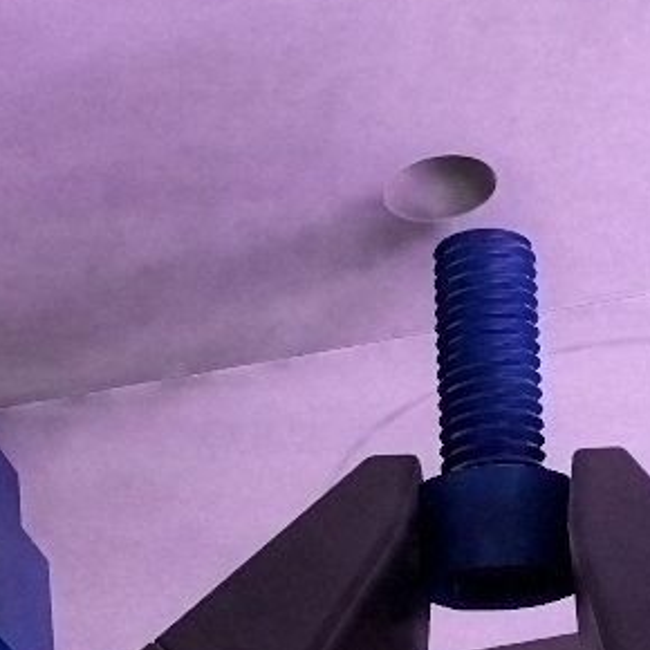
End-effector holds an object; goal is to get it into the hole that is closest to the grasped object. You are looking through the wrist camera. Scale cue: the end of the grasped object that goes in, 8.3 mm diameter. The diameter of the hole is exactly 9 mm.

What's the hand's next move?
Swing the object's back end 7° to the right and 8° nearer to the camera, pivoting on its leading end. Move the object 2.5 mm to the left. Then guide it straight in.
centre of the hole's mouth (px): [440, 190]
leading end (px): [484, 249]
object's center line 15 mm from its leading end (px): [494, 425]
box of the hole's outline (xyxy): [386, 157, 495, 221]
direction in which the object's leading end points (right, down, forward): [-0.04, -0.93, 0.37]
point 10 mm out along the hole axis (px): [460, 293]
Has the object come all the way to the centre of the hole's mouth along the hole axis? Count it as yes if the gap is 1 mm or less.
no
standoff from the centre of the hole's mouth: 6.4 mm
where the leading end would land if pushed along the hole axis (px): [471, 184]
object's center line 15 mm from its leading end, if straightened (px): [517, 412]
